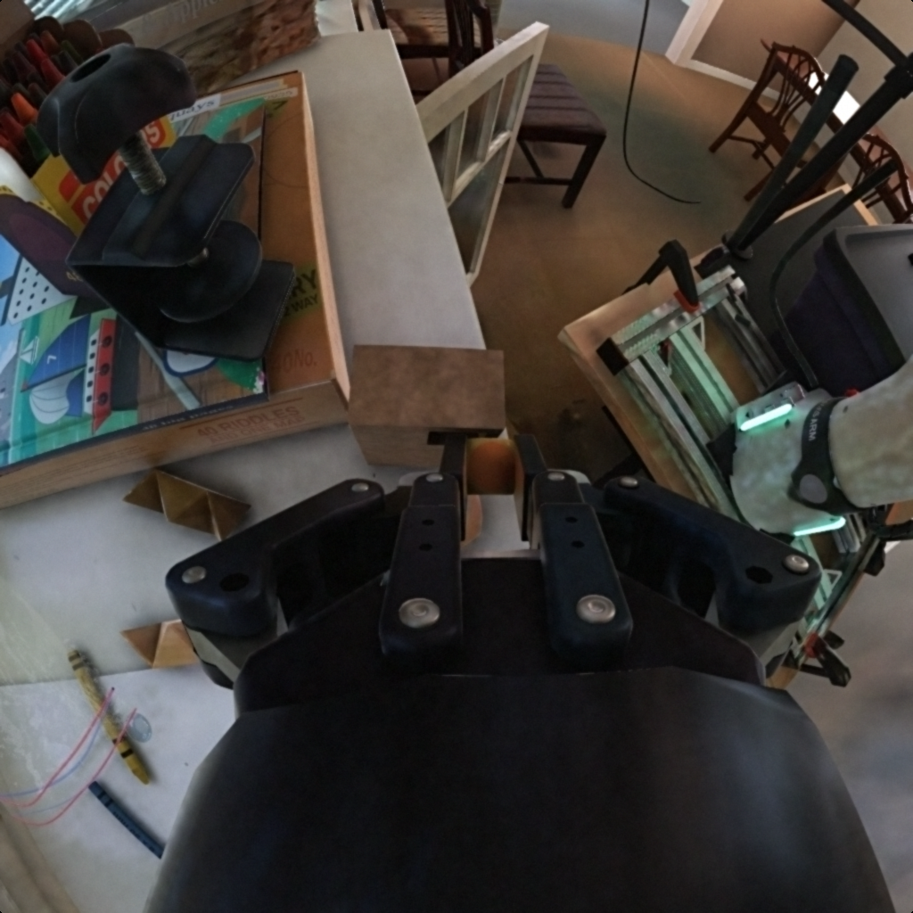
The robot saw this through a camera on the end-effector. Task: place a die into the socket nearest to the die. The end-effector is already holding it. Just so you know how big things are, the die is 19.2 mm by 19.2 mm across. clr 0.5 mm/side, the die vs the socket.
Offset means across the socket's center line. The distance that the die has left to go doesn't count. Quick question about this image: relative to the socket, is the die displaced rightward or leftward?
It's displaced rightward.

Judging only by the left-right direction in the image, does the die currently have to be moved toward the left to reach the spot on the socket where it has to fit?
Yes

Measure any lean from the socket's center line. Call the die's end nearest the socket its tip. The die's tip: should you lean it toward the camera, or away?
away

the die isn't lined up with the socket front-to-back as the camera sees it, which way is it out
forward, toward the camera

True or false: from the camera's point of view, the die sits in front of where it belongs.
True
